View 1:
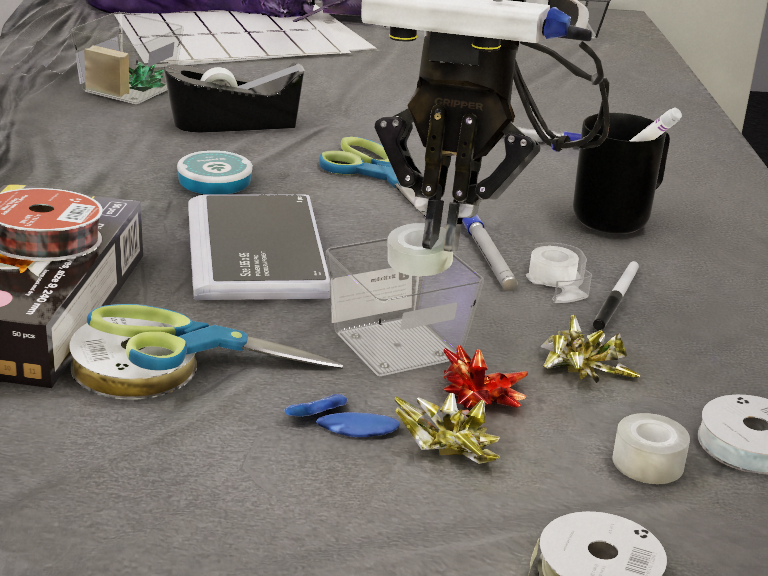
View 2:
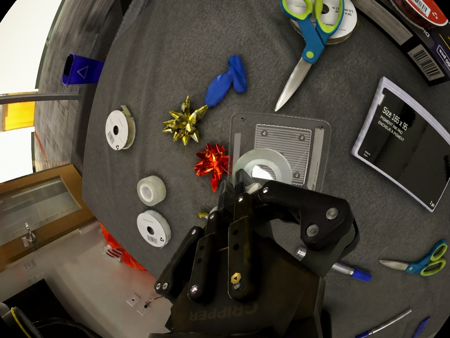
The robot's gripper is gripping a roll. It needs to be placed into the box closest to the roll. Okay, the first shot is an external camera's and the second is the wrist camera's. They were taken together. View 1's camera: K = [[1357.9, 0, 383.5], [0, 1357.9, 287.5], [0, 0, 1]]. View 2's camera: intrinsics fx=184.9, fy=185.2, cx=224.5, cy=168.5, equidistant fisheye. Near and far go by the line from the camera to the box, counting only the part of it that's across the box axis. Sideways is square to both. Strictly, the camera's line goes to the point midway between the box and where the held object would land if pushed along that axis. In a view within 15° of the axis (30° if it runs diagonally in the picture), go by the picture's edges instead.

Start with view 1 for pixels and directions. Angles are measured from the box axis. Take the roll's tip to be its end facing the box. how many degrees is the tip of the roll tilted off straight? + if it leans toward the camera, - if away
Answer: -4°
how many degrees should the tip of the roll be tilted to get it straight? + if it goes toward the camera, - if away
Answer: +4°
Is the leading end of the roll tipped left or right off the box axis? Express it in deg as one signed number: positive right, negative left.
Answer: 4
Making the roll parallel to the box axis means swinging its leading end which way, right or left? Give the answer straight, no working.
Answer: left
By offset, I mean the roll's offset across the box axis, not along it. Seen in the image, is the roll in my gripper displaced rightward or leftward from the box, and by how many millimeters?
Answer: Rightward, 12.9 mm
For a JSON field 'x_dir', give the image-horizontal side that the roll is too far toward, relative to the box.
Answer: right
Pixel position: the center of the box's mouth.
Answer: (404, 264)
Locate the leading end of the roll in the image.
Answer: (420, 259)
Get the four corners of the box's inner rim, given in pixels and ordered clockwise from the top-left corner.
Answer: (325, 249), (426, 232), (484, 280), (379, 300)
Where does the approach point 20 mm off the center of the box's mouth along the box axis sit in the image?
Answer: (405, 242)
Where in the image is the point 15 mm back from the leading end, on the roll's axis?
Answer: (420, 243)
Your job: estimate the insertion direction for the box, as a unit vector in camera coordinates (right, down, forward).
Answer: [-0.07, 0.88, 0.46]
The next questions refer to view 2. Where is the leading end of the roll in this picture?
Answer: (264, 176)
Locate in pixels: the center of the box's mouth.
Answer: (275, 166)
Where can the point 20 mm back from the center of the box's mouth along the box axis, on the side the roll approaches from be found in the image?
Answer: (273, 171)
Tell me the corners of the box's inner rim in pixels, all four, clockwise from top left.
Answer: (232, 113), (330, 123), (313, 217), (226, 201)
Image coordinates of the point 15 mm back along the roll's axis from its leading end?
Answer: (261, 178)
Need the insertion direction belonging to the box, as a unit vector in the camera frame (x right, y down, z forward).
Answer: [0.36, -0.22, 0.91]
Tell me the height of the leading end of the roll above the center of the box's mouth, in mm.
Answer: 6.8 mm
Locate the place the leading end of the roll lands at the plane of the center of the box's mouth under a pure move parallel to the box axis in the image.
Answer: (265, 174)
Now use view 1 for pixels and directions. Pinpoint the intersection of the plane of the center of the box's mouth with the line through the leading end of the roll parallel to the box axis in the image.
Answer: (419, 267)
